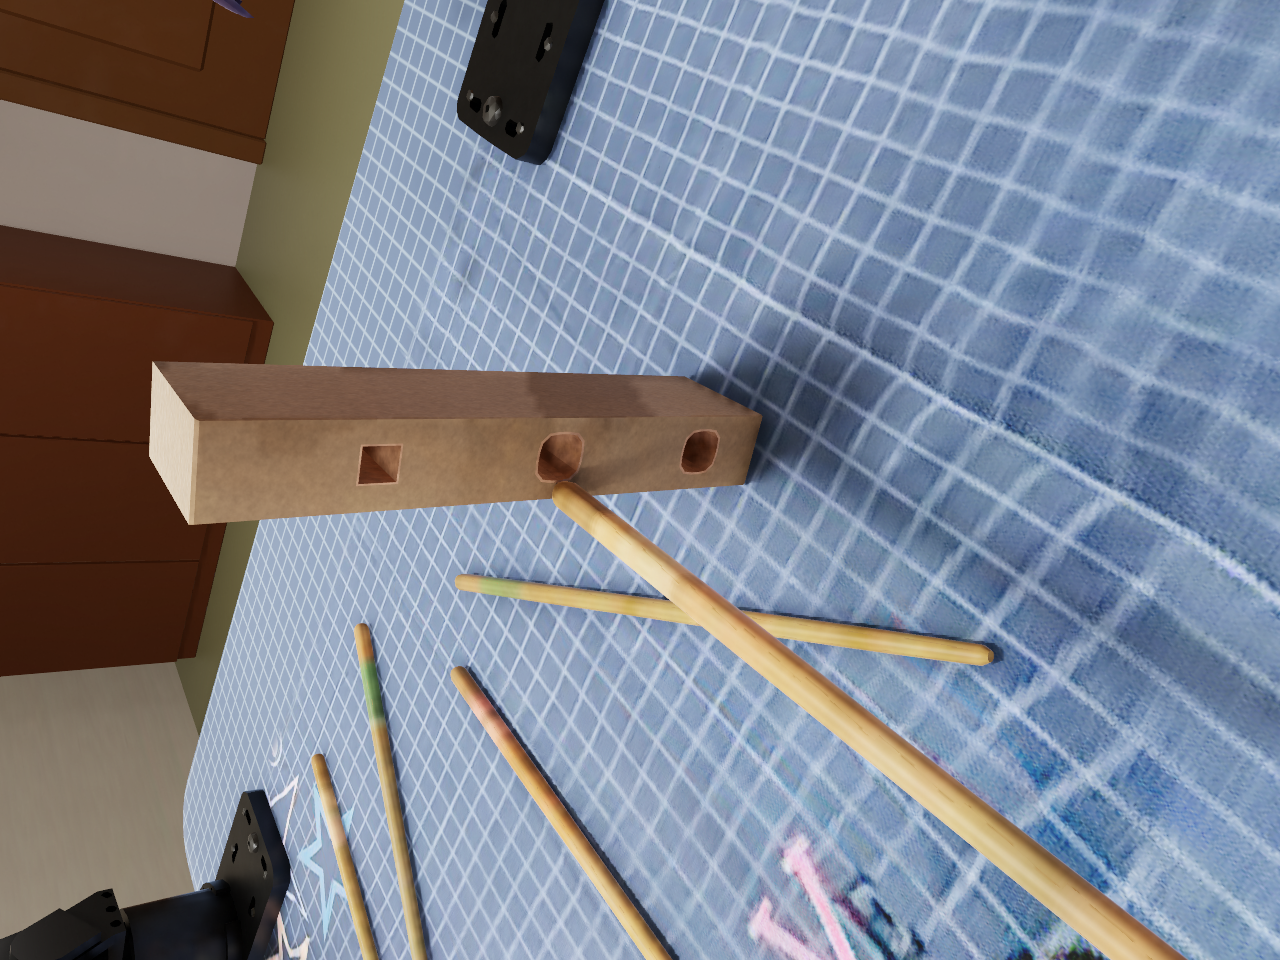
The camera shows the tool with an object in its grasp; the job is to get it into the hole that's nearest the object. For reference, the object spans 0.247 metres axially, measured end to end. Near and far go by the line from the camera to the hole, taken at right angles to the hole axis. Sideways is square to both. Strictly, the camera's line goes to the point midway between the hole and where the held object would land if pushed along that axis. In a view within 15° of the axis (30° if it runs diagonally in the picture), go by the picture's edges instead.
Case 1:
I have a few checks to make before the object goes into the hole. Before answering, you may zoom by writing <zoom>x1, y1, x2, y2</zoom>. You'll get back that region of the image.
<zoom>480, 410, 660, 590</zoom>
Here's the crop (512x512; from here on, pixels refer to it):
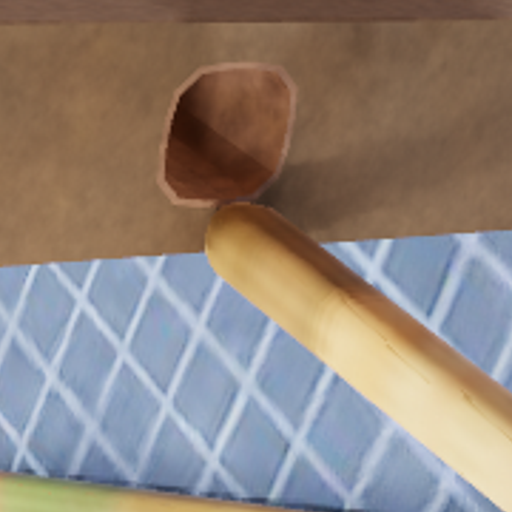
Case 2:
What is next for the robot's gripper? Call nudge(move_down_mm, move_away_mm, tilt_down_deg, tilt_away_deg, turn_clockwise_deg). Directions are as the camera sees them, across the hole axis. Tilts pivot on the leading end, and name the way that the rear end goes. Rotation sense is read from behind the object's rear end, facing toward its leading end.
nudge(-6.8, -5.7, -1, 1, 0)
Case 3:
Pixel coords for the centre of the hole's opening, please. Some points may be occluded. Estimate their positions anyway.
[228, 135]
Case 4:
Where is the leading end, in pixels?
[228, 228]
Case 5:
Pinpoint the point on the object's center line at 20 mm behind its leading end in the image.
[347, 322]
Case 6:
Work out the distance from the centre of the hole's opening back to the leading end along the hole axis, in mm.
1.0
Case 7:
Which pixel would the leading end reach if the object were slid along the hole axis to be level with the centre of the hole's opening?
[222, 223]
